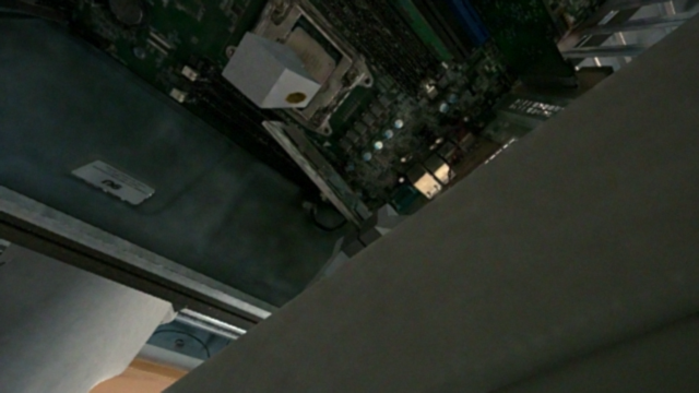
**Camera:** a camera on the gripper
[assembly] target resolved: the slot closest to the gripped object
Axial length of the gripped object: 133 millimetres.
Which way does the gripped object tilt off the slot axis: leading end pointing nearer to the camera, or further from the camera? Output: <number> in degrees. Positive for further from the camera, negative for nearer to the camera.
5
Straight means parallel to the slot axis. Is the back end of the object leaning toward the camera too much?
Yes
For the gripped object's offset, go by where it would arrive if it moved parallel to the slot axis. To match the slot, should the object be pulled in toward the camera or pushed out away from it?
Pushed out
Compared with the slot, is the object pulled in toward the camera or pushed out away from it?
Pulled in
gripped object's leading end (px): (279, 122)
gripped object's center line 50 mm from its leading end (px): (350, 204)
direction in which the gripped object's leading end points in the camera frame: [-0.66, -0.75, -0.12]
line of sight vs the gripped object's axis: 74 degrees
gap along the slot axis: 7 mm
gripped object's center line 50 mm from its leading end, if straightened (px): (360, 192)
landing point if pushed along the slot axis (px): (267, 112)
